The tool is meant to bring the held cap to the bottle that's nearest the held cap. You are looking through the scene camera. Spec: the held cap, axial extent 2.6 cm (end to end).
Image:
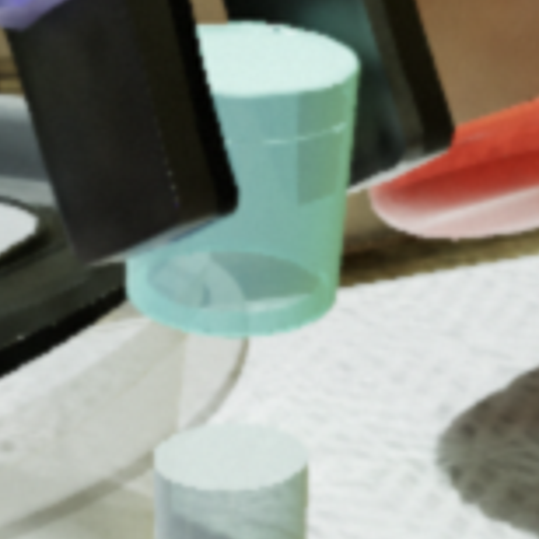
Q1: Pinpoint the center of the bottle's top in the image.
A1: (230, 455)
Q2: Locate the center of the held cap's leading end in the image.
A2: (231, 292)
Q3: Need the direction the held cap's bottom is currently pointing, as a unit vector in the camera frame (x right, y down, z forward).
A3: [-0.01, 0.82, 0.57]
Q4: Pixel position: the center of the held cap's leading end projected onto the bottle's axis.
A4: (226, 292)
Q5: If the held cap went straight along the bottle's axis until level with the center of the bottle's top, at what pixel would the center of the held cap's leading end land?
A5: (234, 455)
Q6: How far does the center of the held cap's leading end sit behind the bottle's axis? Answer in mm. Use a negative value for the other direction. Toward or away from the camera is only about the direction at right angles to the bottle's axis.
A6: 0
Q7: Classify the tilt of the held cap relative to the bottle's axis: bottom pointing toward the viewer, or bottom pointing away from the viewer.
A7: away
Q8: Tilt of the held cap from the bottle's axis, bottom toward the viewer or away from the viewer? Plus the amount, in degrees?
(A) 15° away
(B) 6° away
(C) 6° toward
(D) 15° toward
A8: B
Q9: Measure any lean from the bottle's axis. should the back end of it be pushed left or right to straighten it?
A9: left
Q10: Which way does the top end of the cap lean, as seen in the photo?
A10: Right
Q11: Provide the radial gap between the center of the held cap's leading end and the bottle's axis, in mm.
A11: 0 mm
